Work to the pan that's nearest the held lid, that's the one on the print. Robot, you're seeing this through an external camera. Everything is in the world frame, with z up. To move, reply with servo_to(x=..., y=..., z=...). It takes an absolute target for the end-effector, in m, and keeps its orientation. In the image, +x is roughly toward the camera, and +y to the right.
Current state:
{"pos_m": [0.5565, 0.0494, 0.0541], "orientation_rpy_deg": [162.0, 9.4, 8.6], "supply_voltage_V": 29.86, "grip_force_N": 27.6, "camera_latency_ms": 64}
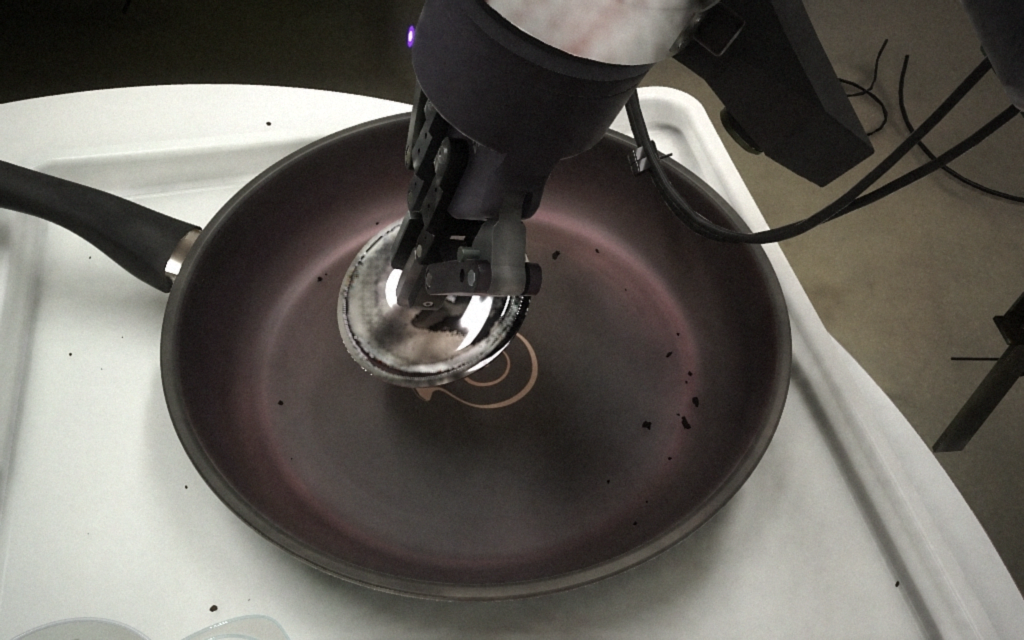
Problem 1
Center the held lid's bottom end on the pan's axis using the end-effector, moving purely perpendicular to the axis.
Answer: servo_to(x=0.5445, y=0.0717, z=0.0541)

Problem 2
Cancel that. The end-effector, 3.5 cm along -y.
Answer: servo_to(x=0.5565, y=0.0144, z=0.0541)
